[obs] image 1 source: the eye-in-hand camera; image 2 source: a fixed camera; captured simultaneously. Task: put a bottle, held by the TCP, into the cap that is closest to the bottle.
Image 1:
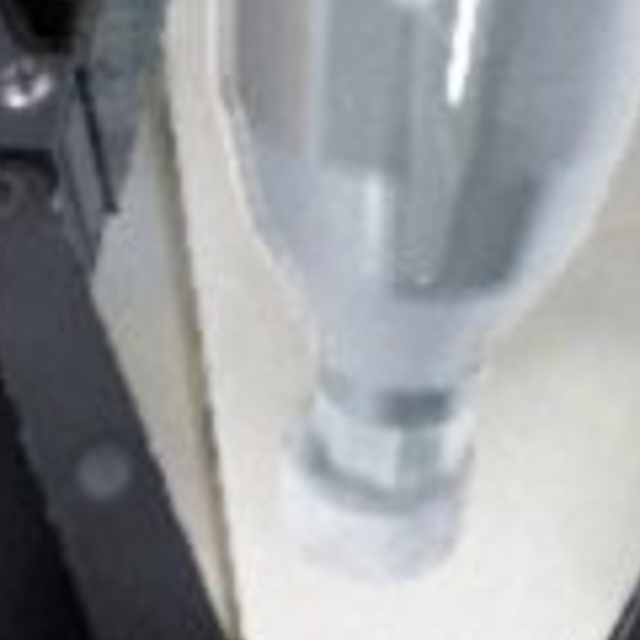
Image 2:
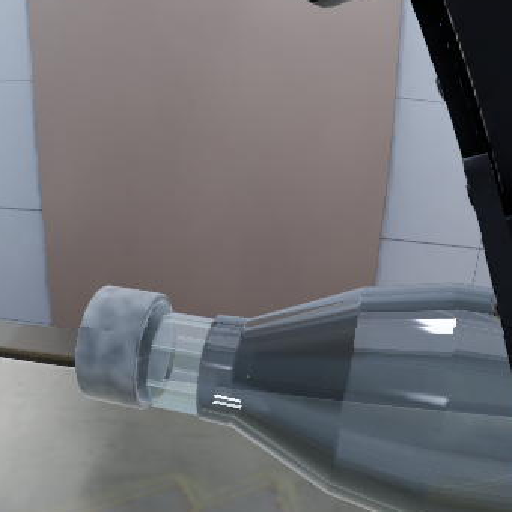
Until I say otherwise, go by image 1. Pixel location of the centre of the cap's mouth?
(379, 440)

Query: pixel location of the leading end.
(393, 427)

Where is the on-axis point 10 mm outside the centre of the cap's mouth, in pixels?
(384, 391)

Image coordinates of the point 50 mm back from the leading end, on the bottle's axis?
(417, 154)

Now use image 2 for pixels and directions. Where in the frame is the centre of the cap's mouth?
(154, 352)

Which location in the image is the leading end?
(163, 358)

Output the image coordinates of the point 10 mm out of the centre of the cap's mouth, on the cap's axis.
(193, 359)

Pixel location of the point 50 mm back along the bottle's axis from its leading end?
(369, 394)

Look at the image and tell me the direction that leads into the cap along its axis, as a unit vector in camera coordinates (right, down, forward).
[-0.93, -0.15, 0.33]

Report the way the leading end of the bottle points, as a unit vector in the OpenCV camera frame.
[-0.93, -0.14, 0.33]

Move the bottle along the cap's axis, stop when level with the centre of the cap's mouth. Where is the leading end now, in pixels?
(152, 356)

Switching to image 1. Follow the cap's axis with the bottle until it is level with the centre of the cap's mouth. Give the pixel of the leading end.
(392, 441)

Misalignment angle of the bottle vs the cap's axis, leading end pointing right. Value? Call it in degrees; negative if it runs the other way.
0

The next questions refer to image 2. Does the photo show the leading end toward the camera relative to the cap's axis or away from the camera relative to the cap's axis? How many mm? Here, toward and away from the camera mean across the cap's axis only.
Toward, 1 mm
